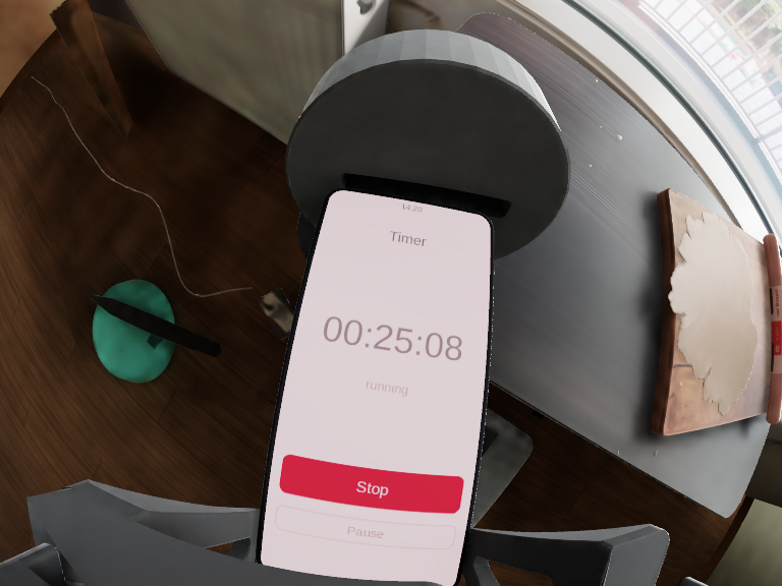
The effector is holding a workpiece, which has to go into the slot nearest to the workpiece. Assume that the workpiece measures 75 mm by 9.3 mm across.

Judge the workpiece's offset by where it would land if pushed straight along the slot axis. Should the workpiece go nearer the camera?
Yes
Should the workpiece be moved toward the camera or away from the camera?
toward the camera
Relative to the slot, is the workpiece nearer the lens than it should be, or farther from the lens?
Farther
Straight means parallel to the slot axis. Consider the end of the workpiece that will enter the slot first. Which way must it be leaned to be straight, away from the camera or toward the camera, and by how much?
Away from the camera, 7°
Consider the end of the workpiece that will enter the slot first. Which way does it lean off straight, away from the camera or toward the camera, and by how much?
Toward the camera, 7°
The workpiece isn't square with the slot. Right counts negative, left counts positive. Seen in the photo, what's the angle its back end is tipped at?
3°
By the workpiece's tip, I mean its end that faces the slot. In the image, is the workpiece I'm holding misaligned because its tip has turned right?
Yes
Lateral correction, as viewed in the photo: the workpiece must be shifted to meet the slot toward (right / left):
Right
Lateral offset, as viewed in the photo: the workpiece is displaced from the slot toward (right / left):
Left
